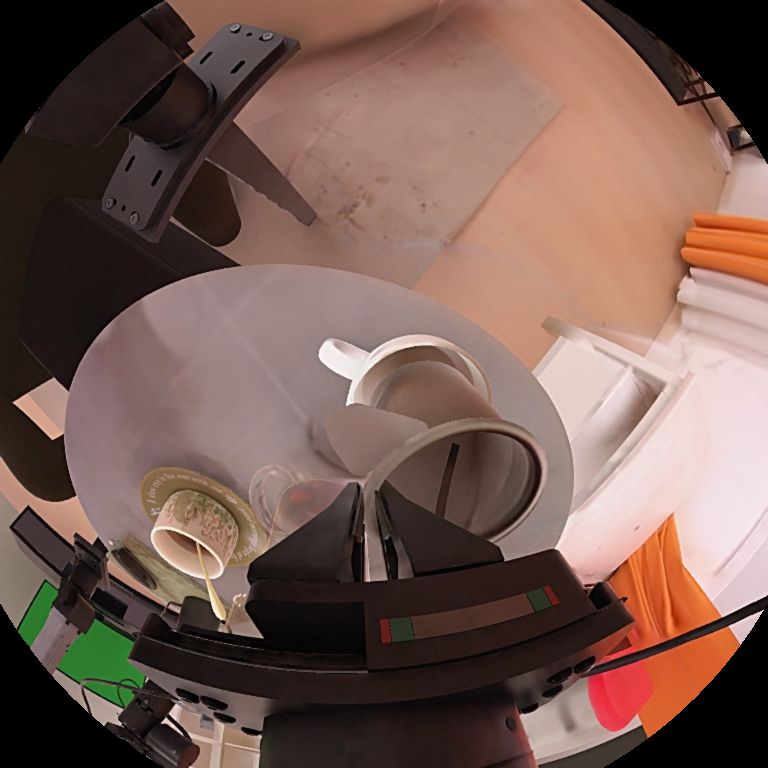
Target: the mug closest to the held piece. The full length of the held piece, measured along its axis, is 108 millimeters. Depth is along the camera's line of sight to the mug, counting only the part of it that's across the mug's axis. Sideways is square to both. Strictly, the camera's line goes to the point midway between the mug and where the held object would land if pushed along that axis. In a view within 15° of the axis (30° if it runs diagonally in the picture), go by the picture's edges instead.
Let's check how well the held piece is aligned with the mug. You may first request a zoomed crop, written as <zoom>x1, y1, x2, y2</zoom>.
<zoom>230, 280, 520, 570</zoom>
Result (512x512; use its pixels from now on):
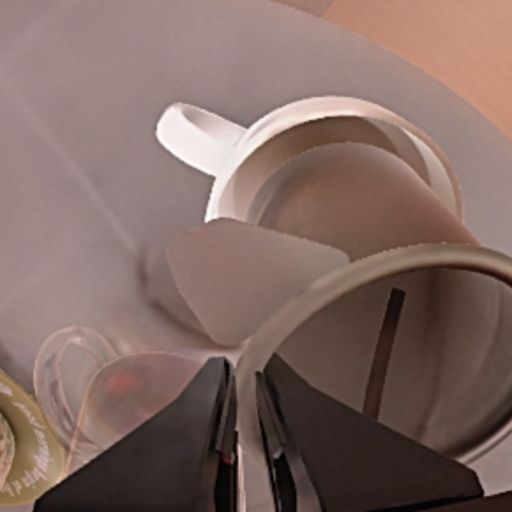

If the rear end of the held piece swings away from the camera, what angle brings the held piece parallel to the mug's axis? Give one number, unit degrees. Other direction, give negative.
-1

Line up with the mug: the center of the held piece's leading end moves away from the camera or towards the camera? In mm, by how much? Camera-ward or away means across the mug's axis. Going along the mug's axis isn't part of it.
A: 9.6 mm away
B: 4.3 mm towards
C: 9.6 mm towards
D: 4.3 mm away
D

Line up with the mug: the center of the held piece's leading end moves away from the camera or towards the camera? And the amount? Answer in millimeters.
Away, 4.3 mm
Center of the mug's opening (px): x=339, y=239
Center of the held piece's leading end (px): x=340, y=234
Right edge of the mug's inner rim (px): x=455, y=190
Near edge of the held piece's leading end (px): x=305, y=150
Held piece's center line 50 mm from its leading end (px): x=373, y=315
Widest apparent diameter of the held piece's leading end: 191 px
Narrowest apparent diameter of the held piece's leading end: 165 px
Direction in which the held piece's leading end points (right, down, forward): [-0.08, -0.39, 0.92]
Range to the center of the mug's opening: 20.4 cm
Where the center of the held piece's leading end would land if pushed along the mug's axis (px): x=338, y=229
